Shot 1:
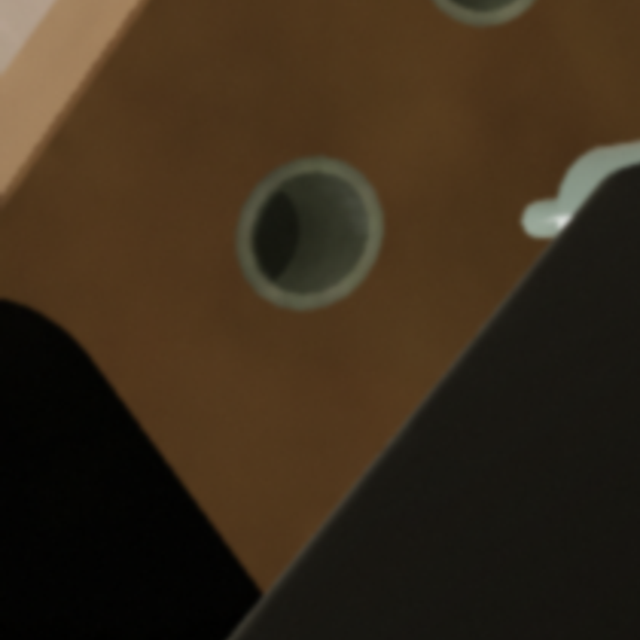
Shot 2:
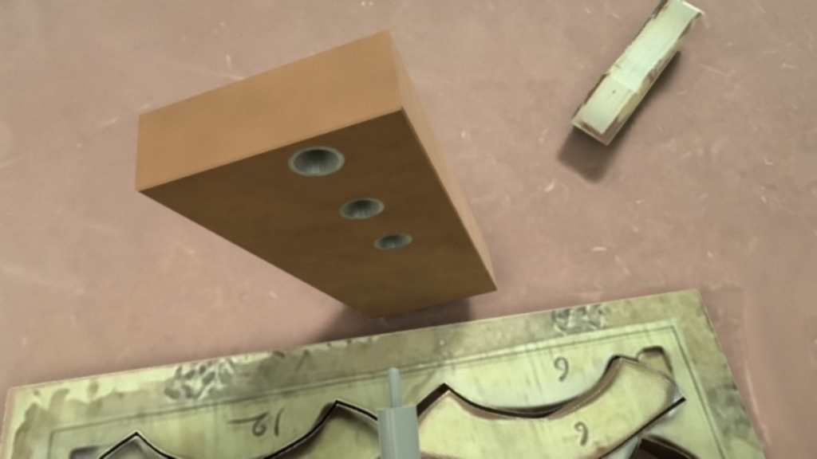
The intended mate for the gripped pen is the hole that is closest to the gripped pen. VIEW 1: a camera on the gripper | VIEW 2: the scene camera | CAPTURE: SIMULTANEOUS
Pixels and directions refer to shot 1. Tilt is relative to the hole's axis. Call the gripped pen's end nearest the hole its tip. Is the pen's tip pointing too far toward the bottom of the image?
Yes

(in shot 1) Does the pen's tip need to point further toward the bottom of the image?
No

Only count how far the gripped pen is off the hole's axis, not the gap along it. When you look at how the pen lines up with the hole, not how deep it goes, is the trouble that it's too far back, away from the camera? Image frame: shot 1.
No

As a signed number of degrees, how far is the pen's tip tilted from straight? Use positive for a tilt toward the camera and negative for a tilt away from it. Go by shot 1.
+9°
